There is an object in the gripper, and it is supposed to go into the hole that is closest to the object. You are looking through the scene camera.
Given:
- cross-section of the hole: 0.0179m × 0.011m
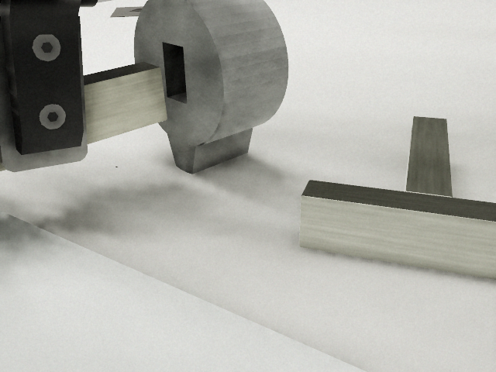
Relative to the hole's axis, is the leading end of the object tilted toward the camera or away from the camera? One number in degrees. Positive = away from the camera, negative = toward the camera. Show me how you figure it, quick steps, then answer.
If it were straight, the object would be seen about 59° from end-on
It's seen about 63° from end-on
Its rear end leans 63 - 59 = 4° away from the camera, so its leading end points toward the camera
Answer: -4
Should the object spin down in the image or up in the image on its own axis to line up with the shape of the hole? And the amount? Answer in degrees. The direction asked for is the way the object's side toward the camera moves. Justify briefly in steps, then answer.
Across its leading end, its midline runs from (152, 64) to (160, 115)
Matched to the hole, that would run from (152, 64) to (159, 115)
So it's rolled about 0°
Answer: 0°
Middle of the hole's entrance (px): (174, 73)
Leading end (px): (156, 90)
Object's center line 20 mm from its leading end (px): (96, 106)
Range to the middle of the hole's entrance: 16.0 cm
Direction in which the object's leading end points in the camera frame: [0.77, -0.34, 0.54]
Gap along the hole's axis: 7.3 mm
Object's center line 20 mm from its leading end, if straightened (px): (97, 104)
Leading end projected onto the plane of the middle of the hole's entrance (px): (175, 85)
